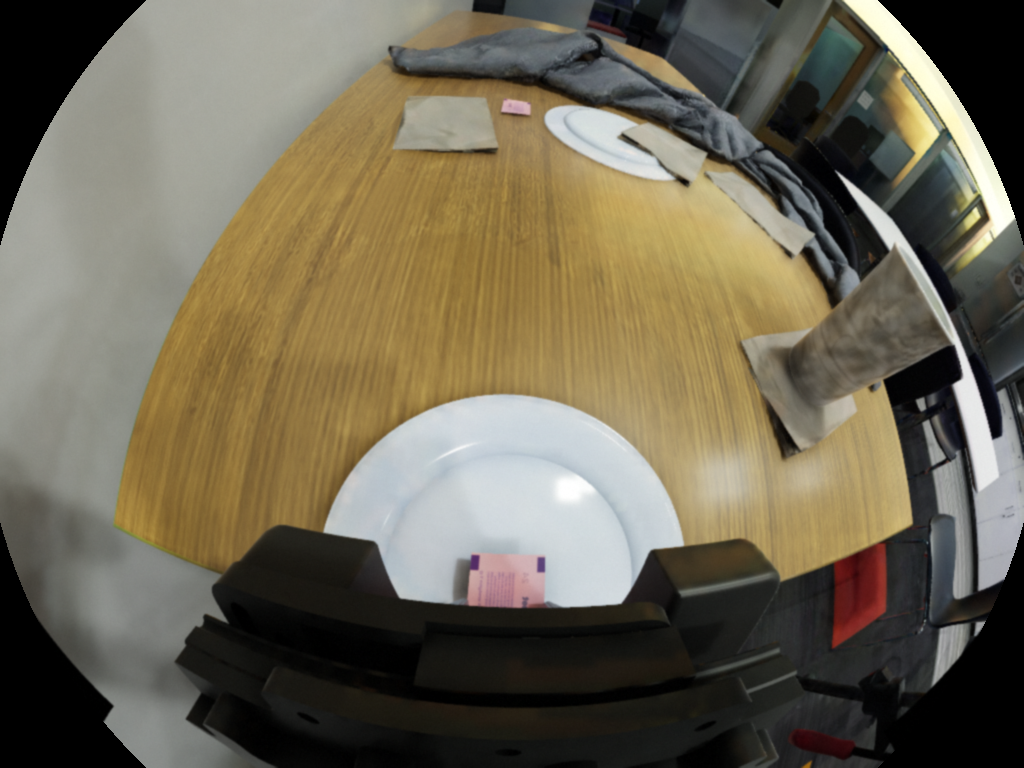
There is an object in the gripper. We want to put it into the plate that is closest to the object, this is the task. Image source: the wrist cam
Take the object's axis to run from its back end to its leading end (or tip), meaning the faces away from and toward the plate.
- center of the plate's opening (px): [518, 579]
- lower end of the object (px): [505, 619]
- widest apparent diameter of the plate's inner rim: 336 px
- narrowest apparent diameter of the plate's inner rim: 324 px
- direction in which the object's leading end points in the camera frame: [-0.02, 0.42, 0.91]
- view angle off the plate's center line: 13°
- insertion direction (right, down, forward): [-0.18, 0.42, 0.89]
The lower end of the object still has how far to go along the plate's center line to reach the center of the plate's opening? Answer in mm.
Hard to tell when looking along the axis: about 0 to 14 mm. A look from the side would help.
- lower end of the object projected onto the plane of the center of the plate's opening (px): [502, 615]
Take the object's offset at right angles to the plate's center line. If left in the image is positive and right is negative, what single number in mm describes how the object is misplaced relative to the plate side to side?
+7.5 mm
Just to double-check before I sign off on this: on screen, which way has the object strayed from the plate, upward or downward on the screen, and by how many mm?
Downward, 17.9 mm
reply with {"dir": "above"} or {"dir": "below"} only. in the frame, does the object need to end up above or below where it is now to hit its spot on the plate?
{"dir": "above"}
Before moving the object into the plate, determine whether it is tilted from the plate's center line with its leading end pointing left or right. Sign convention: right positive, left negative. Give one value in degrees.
+9
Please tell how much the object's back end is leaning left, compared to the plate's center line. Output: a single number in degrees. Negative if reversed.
+9
